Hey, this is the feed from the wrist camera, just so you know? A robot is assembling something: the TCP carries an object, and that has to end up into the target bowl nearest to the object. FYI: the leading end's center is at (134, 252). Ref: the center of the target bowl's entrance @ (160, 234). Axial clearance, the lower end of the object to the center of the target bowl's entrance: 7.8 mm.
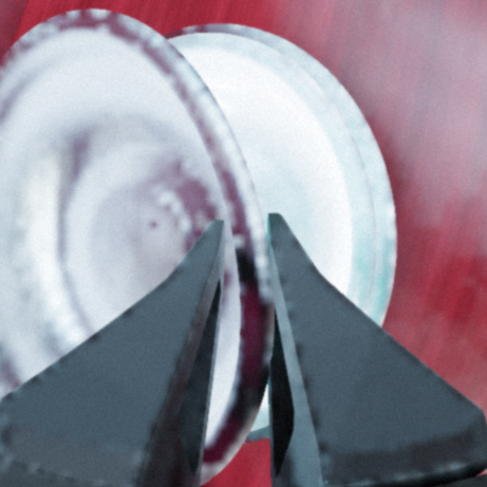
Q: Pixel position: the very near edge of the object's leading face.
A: (240, 251)
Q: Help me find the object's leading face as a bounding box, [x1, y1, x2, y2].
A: [62, 131, 240, 370]
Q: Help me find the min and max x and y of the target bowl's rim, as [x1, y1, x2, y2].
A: [53, 48, 350, 419]
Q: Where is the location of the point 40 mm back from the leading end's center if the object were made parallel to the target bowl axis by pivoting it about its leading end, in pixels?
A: (53, 252)
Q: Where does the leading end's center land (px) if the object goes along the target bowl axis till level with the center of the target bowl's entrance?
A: (147, 252)
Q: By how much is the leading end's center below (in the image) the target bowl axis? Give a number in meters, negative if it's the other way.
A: +0.0077
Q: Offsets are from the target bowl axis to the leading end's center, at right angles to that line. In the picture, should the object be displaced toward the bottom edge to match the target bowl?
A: No
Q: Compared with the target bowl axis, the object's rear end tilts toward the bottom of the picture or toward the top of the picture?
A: Down
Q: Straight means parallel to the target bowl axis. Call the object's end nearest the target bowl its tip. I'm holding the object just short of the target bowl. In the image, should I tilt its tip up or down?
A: Down
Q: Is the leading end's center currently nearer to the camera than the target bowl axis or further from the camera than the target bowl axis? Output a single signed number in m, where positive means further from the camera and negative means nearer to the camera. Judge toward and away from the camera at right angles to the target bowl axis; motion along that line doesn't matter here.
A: +0.0084
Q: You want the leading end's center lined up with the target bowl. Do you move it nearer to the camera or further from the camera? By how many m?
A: Nearer, 0.0084 m
